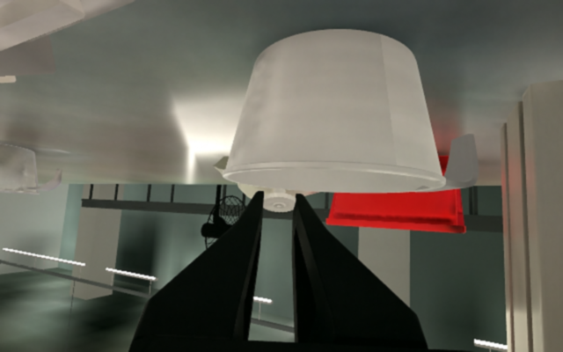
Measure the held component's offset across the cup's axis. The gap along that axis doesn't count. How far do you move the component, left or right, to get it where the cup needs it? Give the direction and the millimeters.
21.5 mm right

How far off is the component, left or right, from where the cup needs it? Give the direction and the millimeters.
21.5 mm left

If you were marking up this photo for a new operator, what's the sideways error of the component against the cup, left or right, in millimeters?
Left, 21.5 mm

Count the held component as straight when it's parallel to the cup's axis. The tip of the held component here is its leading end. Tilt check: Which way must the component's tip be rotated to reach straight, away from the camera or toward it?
The tip must be rotated 23° toward the camera.

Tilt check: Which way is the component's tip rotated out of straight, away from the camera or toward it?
The tip is rotated 23° away from the camera.

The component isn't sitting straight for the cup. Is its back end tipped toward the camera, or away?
Toward
